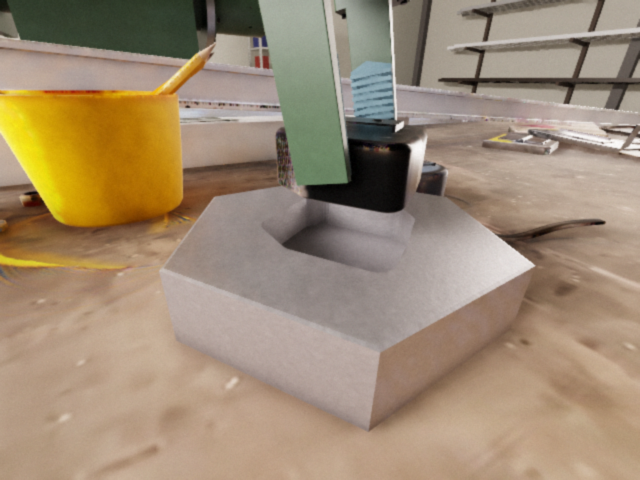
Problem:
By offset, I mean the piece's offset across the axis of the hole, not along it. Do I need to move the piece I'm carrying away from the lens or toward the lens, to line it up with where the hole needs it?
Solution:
I need to move it toward the lens.

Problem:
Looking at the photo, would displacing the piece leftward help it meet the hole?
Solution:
Yes

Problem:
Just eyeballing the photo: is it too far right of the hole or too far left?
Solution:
It's too far right.

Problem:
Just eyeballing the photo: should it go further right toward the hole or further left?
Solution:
It should go further left.
